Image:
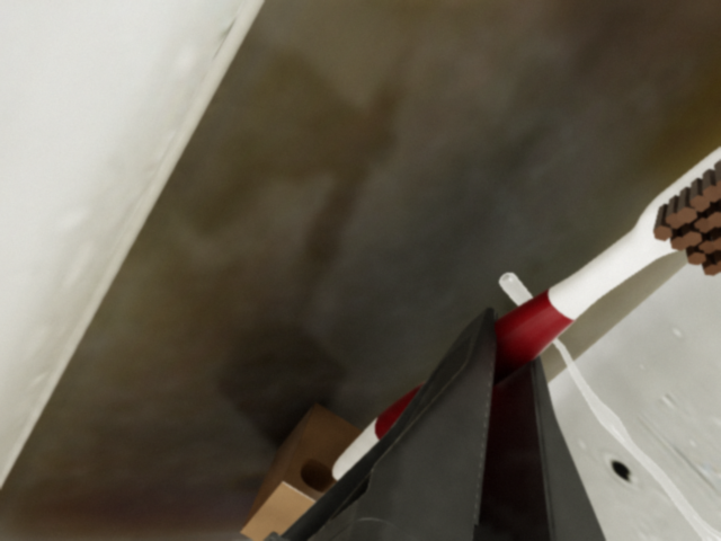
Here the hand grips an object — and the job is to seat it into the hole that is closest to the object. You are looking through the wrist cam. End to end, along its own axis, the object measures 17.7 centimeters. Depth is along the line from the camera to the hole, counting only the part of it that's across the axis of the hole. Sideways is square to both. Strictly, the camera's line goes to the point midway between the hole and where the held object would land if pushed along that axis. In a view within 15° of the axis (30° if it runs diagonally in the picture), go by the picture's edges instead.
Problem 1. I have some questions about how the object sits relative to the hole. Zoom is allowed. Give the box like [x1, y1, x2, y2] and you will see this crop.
[280, 420, 400, 540]
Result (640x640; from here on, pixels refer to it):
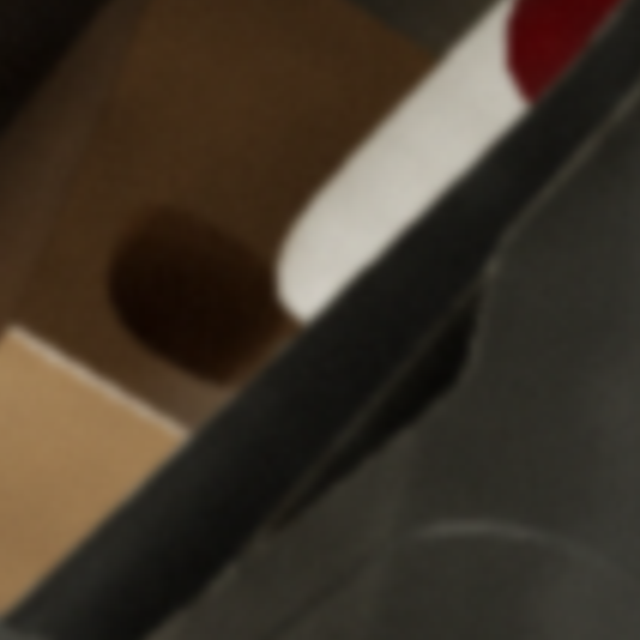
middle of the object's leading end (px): [299, 296]
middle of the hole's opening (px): [196, 295]
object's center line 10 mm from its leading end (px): [372, 241]
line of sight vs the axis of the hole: 44°
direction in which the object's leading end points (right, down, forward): [-0.51, 0.58, 0.63]
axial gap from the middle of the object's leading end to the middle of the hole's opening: 5.8 mm
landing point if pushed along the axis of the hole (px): [258, 341]

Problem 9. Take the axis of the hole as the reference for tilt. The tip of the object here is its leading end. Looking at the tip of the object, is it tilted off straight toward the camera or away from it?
Away

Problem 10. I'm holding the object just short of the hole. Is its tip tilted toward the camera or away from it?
Away from the camera.
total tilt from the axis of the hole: 11°
